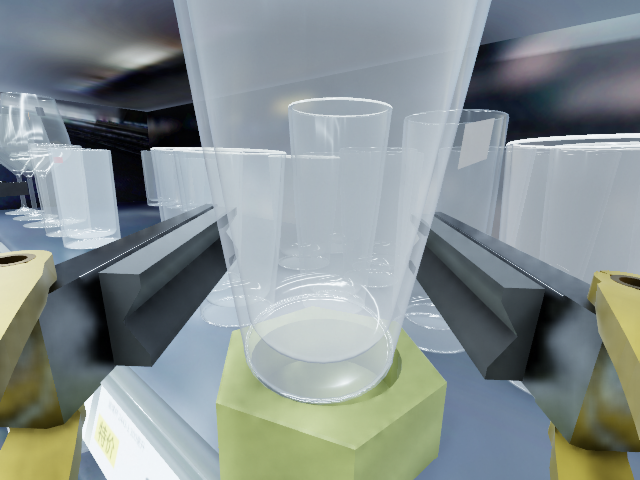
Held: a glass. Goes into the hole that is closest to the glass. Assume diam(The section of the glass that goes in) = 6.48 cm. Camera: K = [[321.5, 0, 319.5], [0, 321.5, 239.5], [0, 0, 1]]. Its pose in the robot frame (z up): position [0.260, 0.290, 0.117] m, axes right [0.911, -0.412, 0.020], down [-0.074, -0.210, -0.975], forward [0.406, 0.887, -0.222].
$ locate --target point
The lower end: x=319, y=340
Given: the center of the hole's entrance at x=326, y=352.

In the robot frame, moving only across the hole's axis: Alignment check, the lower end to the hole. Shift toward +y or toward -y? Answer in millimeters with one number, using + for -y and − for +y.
-4.1
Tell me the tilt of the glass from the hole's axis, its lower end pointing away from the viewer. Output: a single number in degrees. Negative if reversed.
14
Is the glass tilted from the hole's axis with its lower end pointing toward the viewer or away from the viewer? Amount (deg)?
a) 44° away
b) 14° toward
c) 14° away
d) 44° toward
c
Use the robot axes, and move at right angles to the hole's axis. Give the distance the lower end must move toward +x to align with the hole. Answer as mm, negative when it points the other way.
5.5
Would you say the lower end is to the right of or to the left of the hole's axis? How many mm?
left, 3.2 mm
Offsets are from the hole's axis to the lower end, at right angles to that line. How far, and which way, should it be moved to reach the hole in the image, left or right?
3.2 mm right
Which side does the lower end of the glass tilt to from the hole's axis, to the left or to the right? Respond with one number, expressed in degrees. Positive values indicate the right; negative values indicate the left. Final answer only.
-1
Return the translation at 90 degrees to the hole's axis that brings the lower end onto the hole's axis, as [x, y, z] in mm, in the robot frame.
[5.5, 4.1, 0.0]
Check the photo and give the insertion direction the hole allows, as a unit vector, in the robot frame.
[0.00, 0.00, -1.00]
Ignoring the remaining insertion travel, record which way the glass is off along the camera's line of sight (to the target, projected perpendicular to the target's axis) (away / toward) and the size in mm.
Toward, 6.1 mm
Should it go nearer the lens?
No
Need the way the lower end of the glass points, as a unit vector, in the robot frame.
[0.09, 0.22, -0.97]
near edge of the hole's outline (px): x=326, y=406
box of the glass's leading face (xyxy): [245, 297, 392, 406]
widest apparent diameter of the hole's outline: 151 px
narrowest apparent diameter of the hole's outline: 87 px
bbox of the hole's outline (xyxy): [251, 318, 401, 405]
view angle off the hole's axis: 58°
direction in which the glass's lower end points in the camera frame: [-0.03, 0.89, 0.45]
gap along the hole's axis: 9.3 mm
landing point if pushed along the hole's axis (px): x=318, y=360
